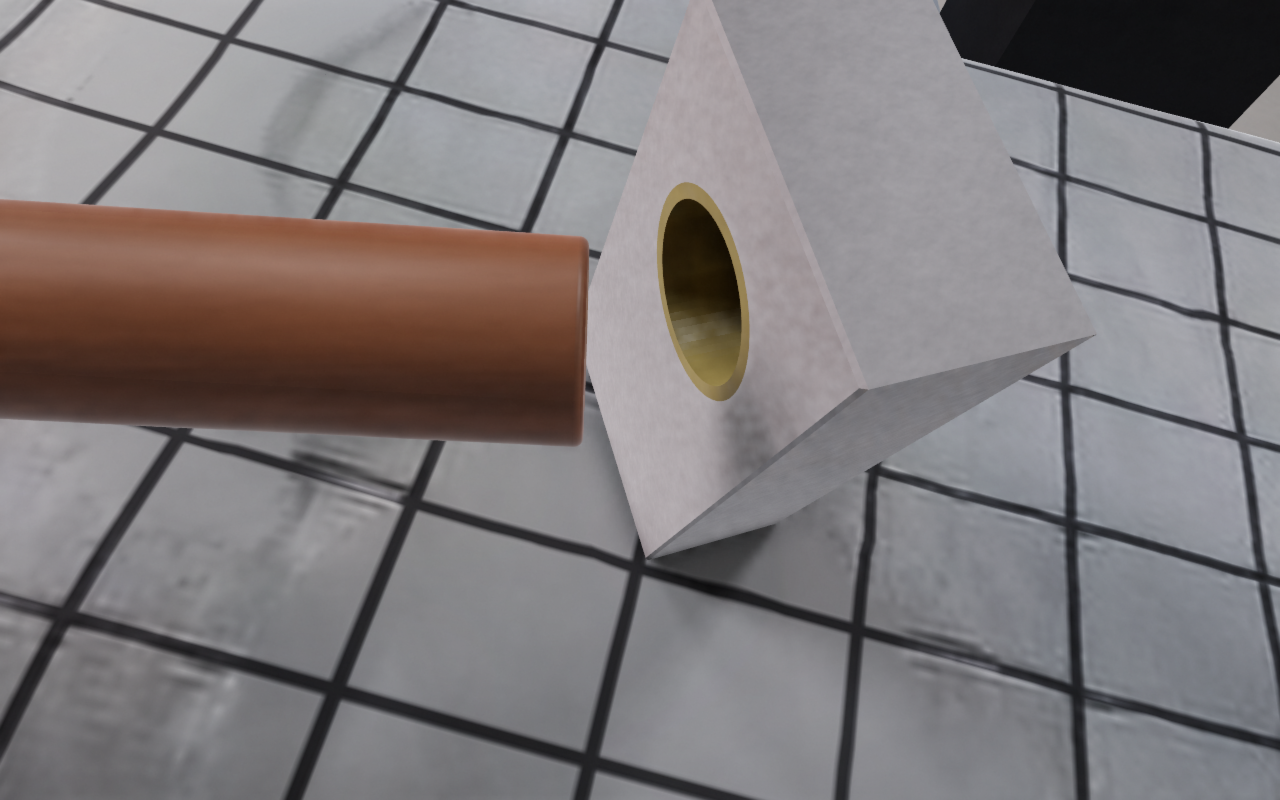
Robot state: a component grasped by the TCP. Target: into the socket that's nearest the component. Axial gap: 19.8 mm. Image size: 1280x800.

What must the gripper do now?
Tilt the component's rear end 14 deg toward the bottom of the picture and 15 deg nearer to the camera, pivoting on its leading end. Shift the component 4 mm toward the top of the picture and 10 mm further from the camera. Then slide it straight in.
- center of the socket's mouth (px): [698, 294]
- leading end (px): [588, 343]
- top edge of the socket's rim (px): [680, 200]
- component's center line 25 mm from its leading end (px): [383, 331]
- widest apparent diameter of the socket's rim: 190 px
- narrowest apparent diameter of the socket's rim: 73 px
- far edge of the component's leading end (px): [587, 347]
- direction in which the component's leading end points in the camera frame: [1.00, 0.05, 0.06]
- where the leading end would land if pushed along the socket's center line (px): [731, 314]
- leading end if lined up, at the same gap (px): [564, 319]
